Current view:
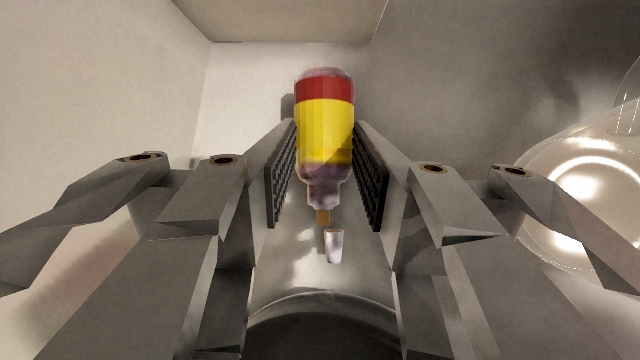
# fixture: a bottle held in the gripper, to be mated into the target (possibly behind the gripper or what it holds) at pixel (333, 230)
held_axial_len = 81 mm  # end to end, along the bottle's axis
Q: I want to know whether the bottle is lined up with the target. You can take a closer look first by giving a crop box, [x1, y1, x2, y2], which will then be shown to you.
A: [250, 180, 350, 280]
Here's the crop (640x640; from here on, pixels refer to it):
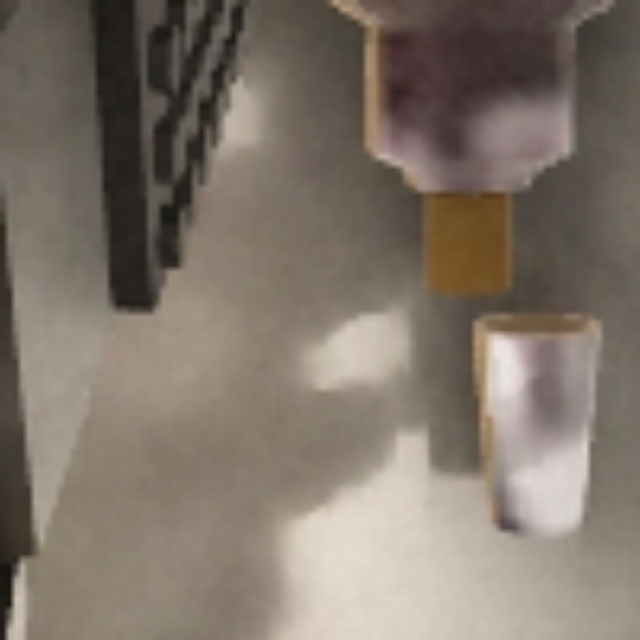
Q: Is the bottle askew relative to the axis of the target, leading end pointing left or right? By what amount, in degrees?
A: 0 degrees
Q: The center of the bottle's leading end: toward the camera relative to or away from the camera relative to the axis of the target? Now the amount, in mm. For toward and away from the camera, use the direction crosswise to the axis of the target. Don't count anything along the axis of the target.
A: Hard to tell from this view: probably between 1.0 mm toward and 11.0 mm away. I'd look again from closer, or from another side.
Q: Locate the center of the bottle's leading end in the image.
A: x=468, y=286
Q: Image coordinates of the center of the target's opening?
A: x=536, y=325
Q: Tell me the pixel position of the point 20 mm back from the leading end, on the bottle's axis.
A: x=470, y=54
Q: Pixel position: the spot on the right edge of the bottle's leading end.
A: x=512, y=287
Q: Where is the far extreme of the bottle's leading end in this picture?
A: x=469, y=278
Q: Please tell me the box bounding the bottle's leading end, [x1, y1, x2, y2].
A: [425, 278, 511, 295]
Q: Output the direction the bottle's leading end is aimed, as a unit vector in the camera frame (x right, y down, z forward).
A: [-0.01, 1.00, 0.01]
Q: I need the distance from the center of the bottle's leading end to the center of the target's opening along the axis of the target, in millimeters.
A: 2.7 mm
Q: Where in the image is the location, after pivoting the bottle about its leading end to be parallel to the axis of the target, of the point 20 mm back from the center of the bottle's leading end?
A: x=469, y=53
